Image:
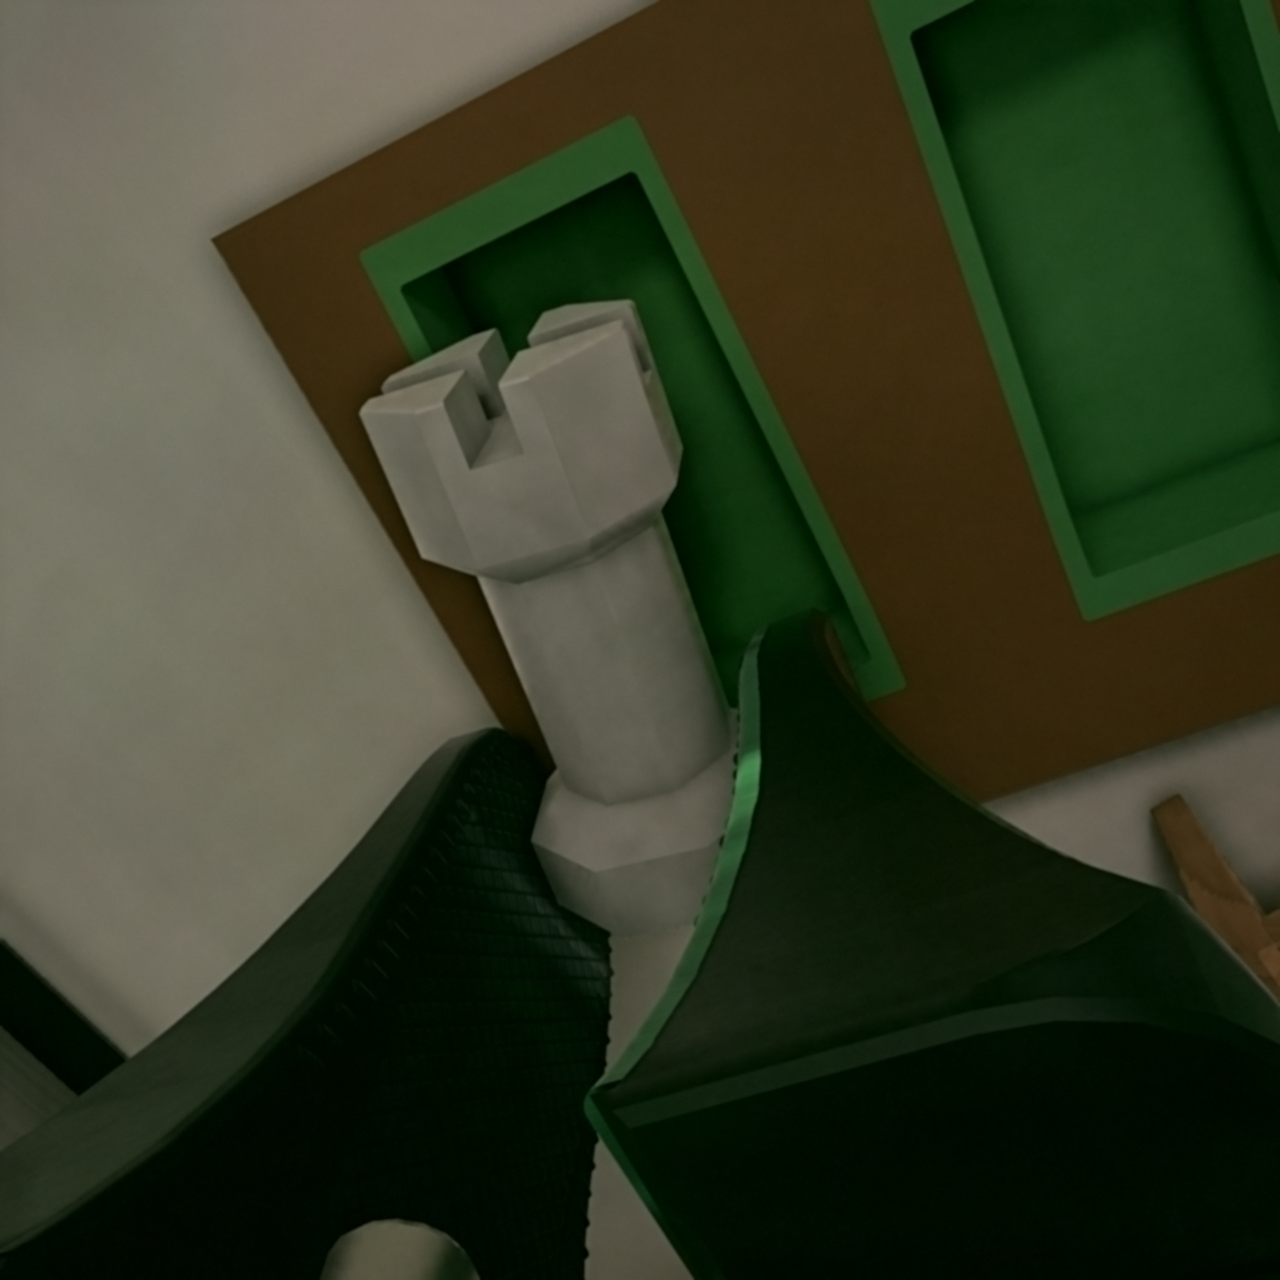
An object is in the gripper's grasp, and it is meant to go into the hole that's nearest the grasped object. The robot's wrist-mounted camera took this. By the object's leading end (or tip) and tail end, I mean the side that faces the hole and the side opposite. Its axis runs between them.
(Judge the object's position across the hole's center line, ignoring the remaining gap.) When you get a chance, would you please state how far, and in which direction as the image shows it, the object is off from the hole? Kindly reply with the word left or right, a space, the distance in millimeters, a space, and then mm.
left 0.6 mm
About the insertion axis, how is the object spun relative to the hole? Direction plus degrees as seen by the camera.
CW 7°
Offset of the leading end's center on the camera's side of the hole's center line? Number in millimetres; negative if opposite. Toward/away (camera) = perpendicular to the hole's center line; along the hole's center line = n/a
-7.5
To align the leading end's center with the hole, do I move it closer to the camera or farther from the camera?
closer
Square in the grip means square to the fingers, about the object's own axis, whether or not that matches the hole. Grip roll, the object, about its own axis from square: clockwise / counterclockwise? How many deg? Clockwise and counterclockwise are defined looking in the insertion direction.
clockwise, 7°
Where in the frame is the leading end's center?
(614, 565)
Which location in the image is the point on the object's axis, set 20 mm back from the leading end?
(586, 675)
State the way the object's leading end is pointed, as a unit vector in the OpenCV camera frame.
[0.09, -0.45, 0.89]
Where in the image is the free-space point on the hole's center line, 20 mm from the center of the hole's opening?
(618, 585)
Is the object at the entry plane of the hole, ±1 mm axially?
yes
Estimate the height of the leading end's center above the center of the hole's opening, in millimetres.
0.4 mm
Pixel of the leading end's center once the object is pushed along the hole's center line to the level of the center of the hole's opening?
(615, 563)
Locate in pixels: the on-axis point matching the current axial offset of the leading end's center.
(641, 487)
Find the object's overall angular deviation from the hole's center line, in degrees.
0°
